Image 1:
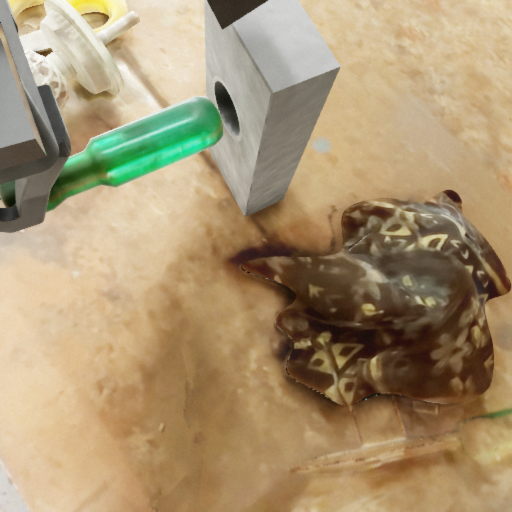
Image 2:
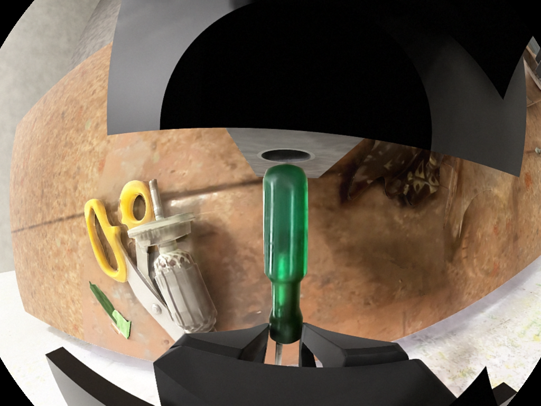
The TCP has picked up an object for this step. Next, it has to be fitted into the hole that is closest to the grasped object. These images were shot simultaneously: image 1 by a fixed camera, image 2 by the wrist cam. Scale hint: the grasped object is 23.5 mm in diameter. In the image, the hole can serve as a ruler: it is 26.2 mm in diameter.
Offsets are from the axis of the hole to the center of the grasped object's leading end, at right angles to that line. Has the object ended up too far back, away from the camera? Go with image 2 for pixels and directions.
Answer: Yes
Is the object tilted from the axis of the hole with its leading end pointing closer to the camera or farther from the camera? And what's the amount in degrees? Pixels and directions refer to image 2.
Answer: Farther, 1°
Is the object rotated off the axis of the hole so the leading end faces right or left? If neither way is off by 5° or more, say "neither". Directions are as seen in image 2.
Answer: neither
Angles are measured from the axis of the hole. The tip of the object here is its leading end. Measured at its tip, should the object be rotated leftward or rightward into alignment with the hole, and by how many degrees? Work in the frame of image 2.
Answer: Rightward, 2°
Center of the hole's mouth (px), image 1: (226, 109)
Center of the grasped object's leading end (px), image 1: (218, 115)
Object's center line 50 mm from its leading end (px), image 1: (119, 156)
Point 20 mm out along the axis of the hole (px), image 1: (187, 125)
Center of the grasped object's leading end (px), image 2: (285, 164)
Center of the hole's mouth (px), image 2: (286, 156)
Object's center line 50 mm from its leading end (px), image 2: (285, 259)
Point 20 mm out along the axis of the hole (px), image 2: (285, 194)
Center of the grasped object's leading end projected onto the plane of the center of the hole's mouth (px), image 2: (285, 157)
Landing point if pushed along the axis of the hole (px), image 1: (226, 112)
